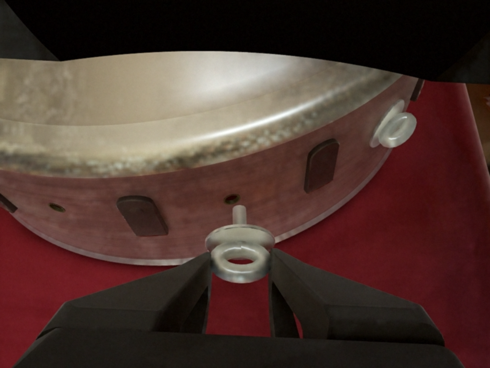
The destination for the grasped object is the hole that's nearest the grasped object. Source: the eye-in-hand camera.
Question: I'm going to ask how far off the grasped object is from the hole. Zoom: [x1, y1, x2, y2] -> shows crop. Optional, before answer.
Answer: [180, 150, 340, 310]
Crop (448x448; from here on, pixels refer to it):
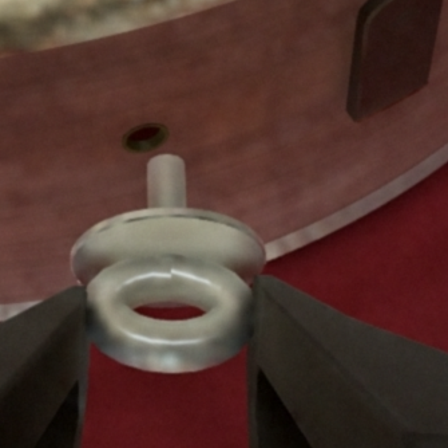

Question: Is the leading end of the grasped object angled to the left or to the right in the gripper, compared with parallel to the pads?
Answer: Left

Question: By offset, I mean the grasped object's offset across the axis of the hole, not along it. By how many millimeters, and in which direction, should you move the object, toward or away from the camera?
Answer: 8 mm away from the camera

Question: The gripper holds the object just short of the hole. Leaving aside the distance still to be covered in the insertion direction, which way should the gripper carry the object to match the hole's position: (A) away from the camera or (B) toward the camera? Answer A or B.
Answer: A

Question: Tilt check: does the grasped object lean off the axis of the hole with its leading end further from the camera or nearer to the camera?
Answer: Further

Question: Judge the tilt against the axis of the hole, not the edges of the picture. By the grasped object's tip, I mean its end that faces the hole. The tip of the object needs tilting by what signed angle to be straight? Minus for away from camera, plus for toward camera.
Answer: +3°

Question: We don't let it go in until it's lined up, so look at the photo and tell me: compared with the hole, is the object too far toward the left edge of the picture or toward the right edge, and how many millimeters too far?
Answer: Toward the right edge, 2 mm

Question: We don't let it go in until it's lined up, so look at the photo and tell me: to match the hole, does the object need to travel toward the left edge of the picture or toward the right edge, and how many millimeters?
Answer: Toward the left edge, 2 mm

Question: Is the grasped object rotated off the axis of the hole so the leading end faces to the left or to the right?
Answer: Right

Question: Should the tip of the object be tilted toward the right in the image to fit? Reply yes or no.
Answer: no
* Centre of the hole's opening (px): (145, 139)
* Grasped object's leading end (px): (166, 164)
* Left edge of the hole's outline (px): (126, 145)
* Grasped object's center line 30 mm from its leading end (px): (170, 358)
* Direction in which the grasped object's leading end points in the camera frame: [-0.03, -0.80, 0.60]
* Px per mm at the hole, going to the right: 6.2
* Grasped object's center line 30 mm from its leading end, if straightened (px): (221, 353)
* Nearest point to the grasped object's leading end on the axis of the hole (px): (161, 193)
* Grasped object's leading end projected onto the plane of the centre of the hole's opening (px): (150, 109)
